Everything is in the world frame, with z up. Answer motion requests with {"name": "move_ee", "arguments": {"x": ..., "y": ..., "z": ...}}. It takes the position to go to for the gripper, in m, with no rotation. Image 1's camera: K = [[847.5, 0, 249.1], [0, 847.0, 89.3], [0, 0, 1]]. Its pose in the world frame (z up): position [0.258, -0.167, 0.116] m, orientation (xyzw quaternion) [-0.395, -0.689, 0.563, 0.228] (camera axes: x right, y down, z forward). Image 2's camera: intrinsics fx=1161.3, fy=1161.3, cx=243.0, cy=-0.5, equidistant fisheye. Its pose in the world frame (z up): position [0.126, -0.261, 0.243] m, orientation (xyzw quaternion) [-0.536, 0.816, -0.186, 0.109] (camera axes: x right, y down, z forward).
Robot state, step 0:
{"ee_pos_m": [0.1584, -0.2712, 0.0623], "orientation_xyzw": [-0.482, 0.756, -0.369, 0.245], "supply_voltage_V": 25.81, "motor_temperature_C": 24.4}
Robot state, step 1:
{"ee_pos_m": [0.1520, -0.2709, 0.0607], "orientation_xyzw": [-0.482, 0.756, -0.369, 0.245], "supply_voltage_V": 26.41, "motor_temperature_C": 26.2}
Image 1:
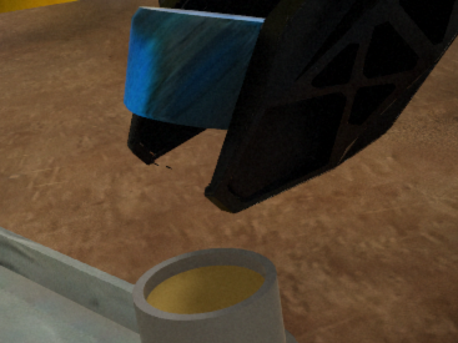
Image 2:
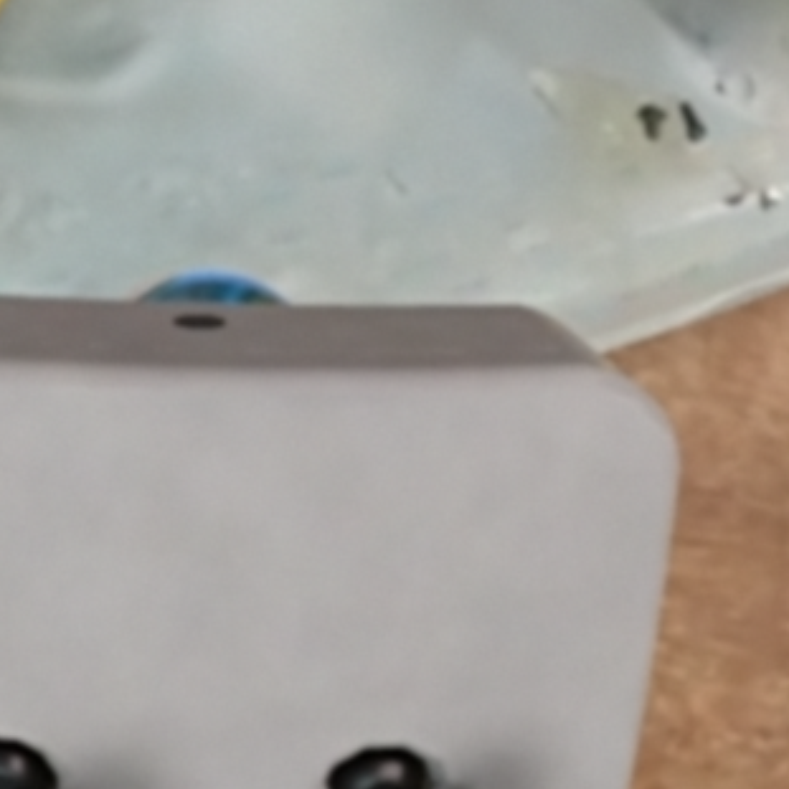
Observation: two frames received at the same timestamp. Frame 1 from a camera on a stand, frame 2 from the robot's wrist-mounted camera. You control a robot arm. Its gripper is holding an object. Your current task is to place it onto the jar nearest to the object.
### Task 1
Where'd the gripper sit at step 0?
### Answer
[0.1584, -0.2712, 0.0623]
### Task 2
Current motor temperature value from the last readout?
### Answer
26.2 C
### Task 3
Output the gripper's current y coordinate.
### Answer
-0.2709
